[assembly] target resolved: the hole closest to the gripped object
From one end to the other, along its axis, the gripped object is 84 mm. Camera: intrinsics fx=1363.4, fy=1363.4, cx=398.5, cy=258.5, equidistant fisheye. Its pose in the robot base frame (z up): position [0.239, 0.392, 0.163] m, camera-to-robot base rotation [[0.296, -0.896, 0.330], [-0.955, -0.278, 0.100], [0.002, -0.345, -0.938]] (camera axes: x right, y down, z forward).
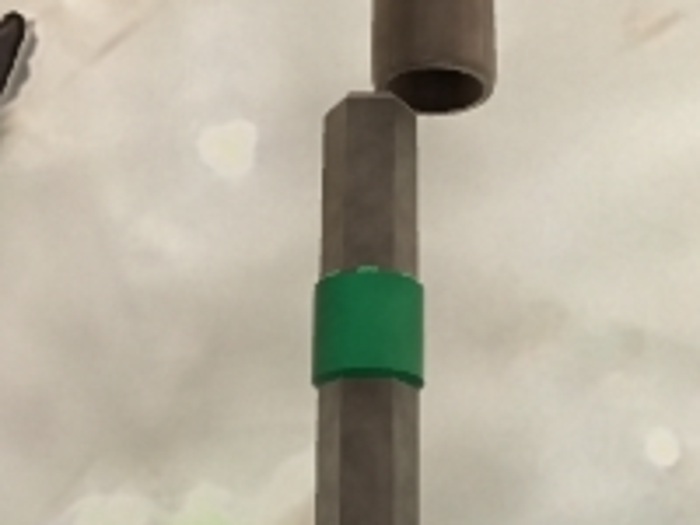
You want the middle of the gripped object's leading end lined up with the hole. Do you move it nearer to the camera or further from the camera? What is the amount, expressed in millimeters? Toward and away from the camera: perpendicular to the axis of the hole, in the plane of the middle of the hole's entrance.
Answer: 1.7 mm nearer
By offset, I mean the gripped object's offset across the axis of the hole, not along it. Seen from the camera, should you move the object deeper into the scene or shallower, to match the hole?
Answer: Shallower
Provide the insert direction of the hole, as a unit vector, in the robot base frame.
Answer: [0.95, 0.30, 0.02]
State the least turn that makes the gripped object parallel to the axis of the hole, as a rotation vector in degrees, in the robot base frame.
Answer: [1, -2, 0]
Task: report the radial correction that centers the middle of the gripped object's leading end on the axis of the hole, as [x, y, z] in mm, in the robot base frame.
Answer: [1.8, -6.0, 1.7]
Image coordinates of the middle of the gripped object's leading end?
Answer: [370, 109]
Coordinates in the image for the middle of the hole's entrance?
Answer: [434, 90]
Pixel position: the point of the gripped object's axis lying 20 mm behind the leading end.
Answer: [368, 300]
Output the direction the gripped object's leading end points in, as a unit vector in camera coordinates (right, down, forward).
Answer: [0.00, -0.93, 0.37]
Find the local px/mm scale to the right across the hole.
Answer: 10.3
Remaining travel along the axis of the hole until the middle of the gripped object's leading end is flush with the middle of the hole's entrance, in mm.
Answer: 1.1 mm
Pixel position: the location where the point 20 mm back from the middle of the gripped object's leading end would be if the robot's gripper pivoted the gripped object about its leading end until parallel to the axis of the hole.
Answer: [369, 303]
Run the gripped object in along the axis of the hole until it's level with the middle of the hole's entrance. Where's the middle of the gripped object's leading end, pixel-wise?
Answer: [370, 98]
